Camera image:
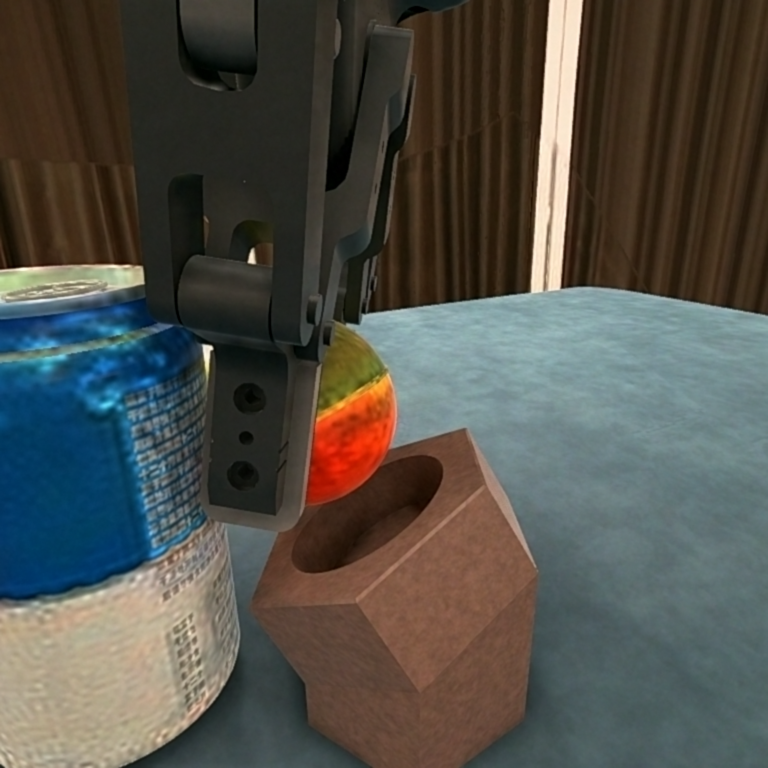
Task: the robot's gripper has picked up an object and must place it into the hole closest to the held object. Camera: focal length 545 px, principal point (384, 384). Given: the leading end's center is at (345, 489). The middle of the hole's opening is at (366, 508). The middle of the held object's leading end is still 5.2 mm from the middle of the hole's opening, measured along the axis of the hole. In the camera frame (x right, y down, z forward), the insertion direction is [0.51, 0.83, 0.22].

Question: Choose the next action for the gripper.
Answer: Swing the object's tail end 5 deg left and 3 deg to the near side, pivoting on its leading end. Move the object 2 mm right and 6 mm to the near side. Then push it straight in.
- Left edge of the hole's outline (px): (291, 560)
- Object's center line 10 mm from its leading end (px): (328, 457)
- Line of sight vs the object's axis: 73 deg
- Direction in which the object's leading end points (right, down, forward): [0.44, 0.88, 0.15]
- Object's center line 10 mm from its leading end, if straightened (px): (326, 460)
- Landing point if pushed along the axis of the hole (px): (356, 505)
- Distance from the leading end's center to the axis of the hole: 6 mm
